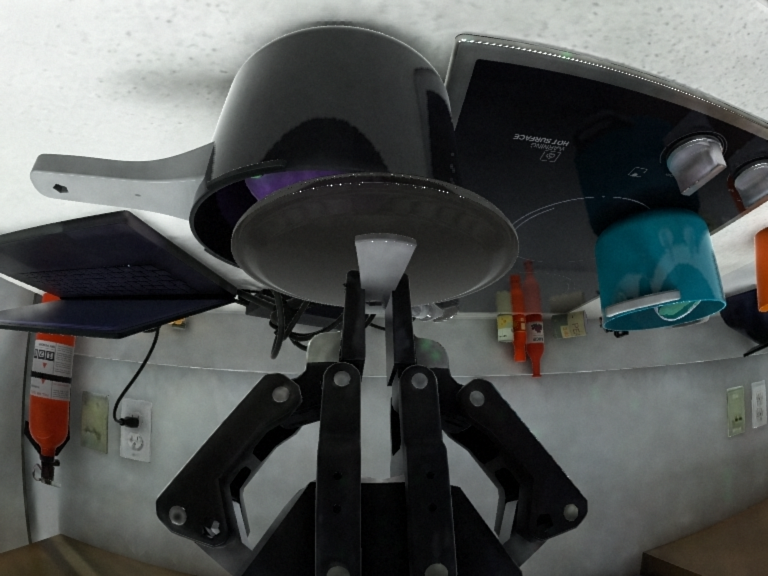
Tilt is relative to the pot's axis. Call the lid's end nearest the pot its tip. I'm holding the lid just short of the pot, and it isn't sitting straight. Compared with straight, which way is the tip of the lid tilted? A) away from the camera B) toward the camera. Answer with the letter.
A
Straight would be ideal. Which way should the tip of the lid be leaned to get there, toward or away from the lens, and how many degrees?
Toward the lens, 4°
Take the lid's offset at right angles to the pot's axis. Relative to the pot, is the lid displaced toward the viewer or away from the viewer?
Toward the viewer
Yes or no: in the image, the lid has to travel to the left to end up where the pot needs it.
Yes
